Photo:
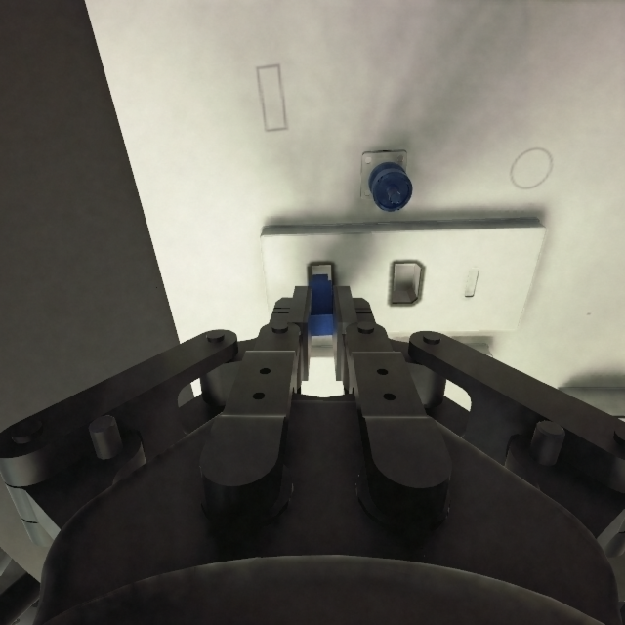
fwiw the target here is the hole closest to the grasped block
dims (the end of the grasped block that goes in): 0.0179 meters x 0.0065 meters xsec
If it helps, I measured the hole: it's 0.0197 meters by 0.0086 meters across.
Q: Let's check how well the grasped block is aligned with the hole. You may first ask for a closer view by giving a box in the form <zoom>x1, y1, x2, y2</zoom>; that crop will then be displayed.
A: <zoom>280, 250, 380, 350</zoom>
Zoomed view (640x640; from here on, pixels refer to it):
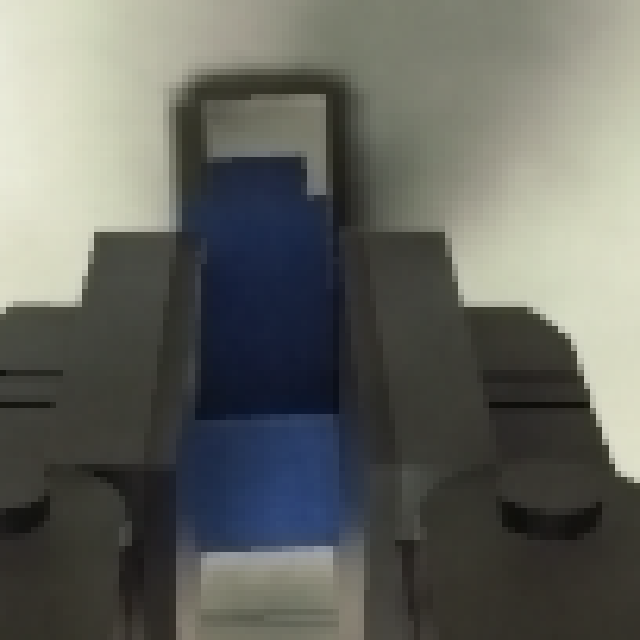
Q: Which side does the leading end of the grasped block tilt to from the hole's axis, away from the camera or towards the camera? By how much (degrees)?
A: away, 1°
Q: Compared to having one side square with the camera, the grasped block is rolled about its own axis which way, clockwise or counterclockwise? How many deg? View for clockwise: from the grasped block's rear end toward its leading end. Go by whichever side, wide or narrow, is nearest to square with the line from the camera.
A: counterclockwise, 5°
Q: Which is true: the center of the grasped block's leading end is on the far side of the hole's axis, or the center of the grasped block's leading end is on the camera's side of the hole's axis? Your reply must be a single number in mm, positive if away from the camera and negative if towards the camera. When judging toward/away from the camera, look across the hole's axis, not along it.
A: 1.5
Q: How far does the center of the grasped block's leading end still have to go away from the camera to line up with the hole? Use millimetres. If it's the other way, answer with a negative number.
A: -1.5
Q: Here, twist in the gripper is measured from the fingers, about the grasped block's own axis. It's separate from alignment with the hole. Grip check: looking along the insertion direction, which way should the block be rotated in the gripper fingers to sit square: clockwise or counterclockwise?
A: Clockwise
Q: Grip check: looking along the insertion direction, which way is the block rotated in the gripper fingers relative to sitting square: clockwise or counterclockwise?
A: Counterclockwise
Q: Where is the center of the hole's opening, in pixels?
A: [270, 230]
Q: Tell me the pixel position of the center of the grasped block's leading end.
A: [268, 272]
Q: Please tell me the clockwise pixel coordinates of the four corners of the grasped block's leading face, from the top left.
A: [209, 158], [305, 151], [325, 380], [234, 386]
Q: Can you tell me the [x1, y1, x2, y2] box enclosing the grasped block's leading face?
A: [209, 151, 325, 386]
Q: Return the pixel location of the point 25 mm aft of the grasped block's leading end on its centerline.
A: [267, 474]
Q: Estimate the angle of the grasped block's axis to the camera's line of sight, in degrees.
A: 29°
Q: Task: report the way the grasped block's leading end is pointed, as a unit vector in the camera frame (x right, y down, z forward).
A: [0.03, -0.53, 0.85]
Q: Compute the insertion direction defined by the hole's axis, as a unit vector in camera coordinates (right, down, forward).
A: [0.03, -0.54, 0.84]
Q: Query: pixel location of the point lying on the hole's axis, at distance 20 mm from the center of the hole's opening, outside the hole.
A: [268, 384]
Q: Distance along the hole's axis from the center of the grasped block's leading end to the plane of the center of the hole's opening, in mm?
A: 3.2 mm
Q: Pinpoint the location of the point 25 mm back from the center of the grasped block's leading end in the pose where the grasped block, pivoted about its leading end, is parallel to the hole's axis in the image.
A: [266, 478]
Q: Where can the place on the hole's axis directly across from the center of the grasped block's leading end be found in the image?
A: [270, 252]
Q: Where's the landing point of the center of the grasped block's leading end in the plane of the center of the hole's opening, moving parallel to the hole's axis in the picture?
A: [269, 249]
